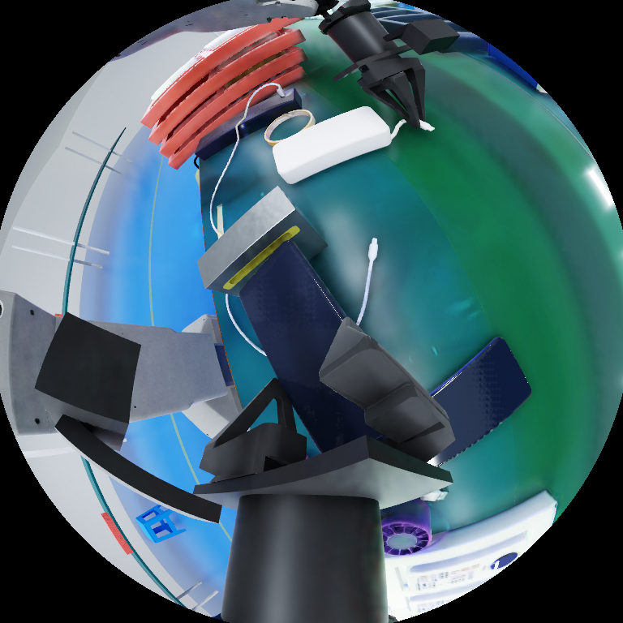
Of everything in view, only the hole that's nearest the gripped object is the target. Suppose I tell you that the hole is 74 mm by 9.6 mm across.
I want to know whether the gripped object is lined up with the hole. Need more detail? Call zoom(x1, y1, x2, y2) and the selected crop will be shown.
zoom(140, 160, 490, 510)
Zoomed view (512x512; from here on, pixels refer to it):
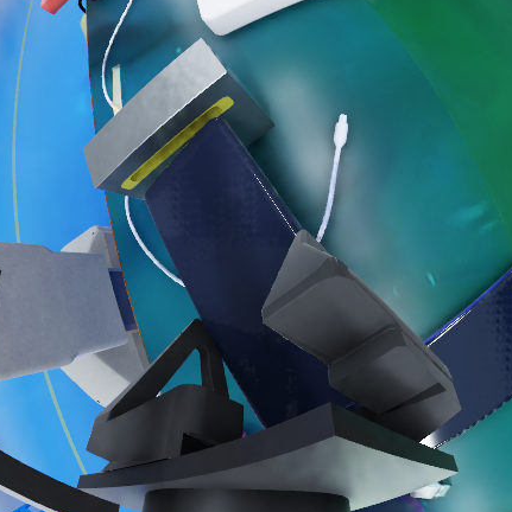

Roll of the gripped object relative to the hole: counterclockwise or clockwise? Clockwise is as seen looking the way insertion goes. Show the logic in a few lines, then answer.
Across its leading end, its midline runs from (147,193) to (216,117)
Matched to the hole, that would run from (142,191) to (220,119)
So it's rolled about 7° counterclockwise
So: Counterclockwise

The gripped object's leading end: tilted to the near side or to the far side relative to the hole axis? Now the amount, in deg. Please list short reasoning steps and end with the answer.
If it were straight, the gripped object would be seen about 57° from end-on
It's seen about 51° from end-on
Its rear end leans 57 - 51 = 6° to the near side, so its leading end points to the far side
So: 6° to the far side

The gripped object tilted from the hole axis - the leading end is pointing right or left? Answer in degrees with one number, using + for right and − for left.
-2
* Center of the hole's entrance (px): (173,145)
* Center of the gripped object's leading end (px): (179,157)
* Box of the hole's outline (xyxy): [131, 106, 221, 180]
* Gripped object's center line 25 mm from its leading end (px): (195,186)
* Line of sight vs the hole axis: 55°
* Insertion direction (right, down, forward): [-0.47, -0.83, 0.29]
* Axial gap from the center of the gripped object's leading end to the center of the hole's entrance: 7.7 mm
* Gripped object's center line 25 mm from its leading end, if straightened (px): (195,189)
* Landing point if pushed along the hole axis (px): (174,147)
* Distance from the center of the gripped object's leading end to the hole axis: 2.9 mm
